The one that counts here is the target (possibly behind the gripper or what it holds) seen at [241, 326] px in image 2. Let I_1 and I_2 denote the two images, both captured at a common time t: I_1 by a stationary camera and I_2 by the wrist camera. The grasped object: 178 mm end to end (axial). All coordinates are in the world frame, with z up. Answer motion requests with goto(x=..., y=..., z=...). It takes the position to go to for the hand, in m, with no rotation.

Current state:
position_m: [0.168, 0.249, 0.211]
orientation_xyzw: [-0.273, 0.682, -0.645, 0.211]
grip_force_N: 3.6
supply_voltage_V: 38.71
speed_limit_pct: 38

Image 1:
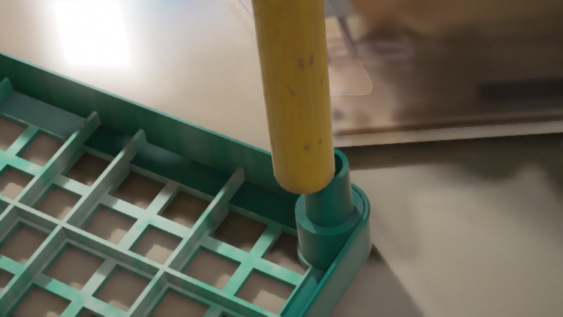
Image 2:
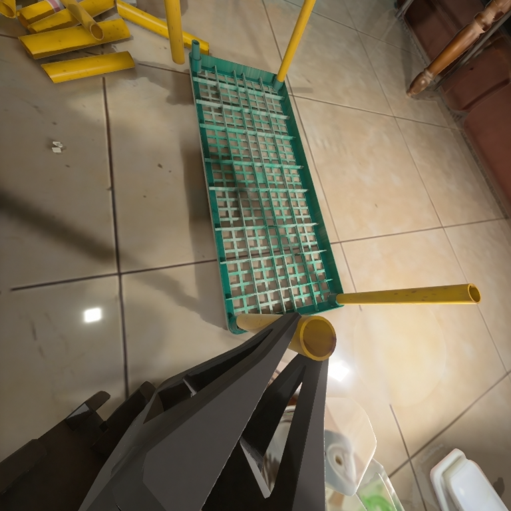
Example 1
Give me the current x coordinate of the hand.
0.168
